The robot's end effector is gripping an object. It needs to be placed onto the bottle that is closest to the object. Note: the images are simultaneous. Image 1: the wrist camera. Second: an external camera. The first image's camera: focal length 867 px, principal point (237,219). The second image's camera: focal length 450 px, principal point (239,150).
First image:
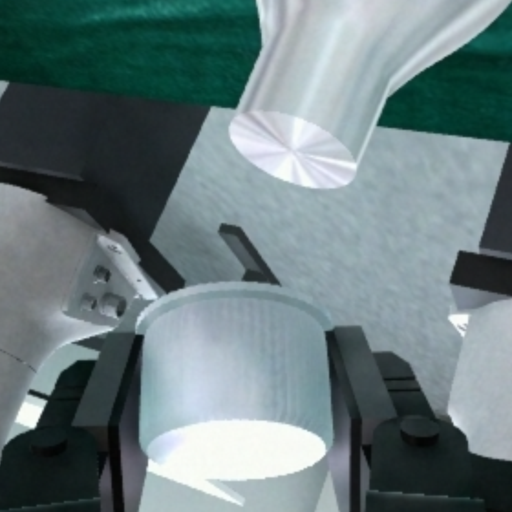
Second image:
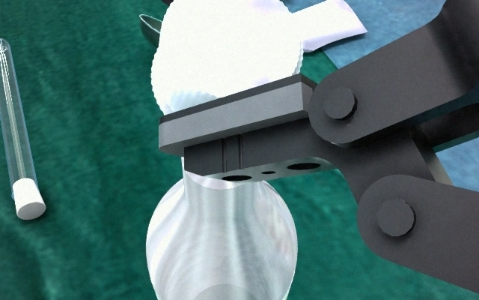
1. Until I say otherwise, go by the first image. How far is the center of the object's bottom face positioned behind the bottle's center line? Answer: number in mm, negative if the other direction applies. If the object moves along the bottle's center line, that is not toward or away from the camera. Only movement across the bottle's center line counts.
-0.4
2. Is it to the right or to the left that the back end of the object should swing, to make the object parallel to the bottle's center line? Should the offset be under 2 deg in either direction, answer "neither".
left
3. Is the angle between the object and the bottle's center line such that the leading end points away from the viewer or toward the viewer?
away
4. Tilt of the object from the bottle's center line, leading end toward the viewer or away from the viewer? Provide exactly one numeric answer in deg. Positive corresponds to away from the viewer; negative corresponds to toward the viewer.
14
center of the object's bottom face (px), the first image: (234,329)
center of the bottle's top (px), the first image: (291,152)
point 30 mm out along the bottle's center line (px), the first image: (234,290)
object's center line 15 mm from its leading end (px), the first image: (235,411)
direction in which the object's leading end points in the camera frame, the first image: [-0.01, -0.83, 0.56]
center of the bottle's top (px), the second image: (221,155)
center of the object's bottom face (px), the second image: (218,79)
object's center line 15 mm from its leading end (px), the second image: (229,52)
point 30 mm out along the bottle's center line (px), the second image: (218,90)
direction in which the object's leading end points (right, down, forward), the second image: [-0.21, 0.26, 0.94]
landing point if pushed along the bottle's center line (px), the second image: (221,162)
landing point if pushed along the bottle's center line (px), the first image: (304,156)
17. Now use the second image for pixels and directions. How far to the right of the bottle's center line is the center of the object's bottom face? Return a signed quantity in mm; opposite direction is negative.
0.1
